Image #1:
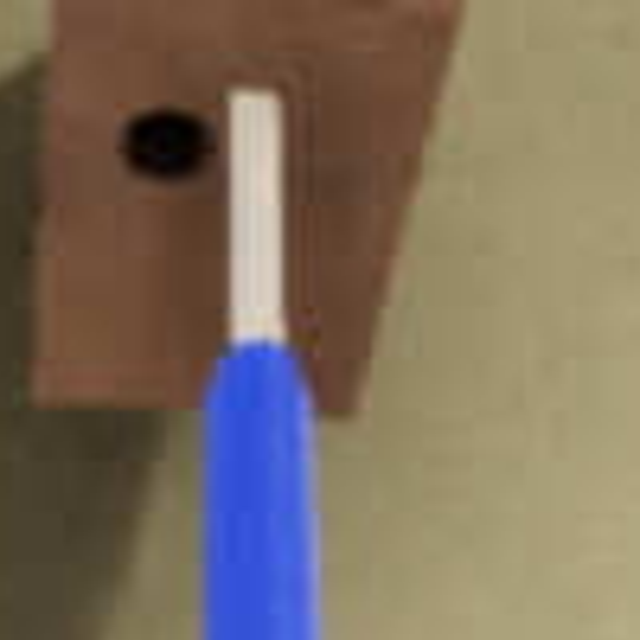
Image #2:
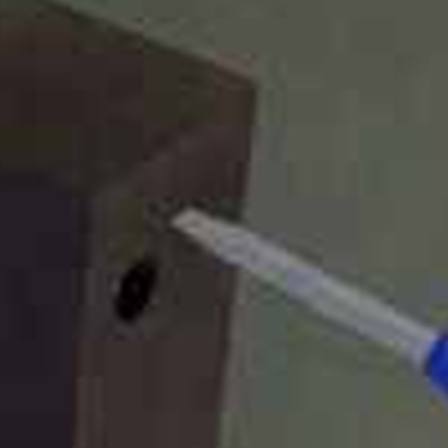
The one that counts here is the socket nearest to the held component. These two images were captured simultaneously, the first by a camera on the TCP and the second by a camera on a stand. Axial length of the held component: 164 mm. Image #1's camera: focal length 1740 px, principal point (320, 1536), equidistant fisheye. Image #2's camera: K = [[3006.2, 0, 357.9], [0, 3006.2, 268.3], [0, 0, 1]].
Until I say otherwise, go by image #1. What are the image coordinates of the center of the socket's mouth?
(166, 145)
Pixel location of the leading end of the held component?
(254, 92)
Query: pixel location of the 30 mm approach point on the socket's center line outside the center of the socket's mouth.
(159, 417)
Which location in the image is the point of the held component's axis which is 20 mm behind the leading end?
(257, 283)
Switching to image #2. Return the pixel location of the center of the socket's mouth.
(136, 290)
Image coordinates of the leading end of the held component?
(179, 215)
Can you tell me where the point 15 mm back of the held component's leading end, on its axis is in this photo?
(320, 290)
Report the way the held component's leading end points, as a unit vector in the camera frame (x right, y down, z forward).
[-0.84, -0.44, 0.32]
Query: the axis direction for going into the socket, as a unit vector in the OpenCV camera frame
[-0.85, -0.36, 0.38]
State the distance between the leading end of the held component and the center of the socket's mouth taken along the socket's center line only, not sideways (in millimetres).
0.4
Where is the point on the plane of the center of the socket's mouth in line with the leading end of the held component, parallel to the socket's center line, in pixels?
(175, 213)
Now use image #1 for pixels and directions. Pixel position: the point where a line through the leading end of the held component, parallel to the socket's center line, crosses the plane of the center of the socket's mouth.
(254, 89)
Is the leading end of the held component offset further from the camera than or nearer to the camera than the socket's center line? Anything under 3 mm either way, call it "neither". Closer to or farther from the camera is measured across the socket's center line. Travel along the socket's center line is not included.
nearer
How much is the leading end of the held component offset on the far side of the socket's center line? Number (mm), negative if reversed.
-4.9
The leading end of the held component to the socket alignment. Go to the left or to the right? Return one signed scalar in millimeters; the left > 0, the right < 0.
6.0
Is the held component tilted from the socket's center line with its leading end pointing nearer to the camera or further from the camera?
nearer
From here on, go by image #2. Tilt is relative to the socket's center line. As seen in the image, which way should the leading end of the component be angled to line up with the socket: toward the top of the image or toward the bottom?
bottom
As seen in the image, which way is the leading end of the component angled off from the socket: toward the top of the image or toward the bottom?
top
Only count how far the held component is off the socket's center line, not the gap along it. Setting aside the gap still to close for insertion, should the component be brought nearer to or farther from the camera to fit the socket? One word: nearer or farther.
nearer
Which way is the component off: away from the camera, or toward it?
away
